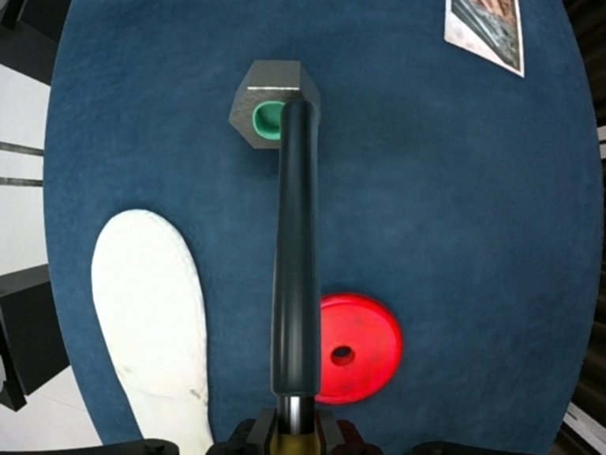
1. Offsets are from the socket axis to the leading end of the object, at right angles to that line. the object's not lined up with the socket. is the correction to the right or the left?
to the left

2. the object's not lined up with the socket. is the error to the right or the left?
to the right

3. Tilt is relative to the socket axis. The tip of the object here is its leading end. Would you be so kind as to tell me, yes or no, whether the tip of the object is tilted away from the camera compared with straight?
No

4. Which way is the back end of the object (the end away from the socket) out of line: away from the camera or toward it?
Away from the camera

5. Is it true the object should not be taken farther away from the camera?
No
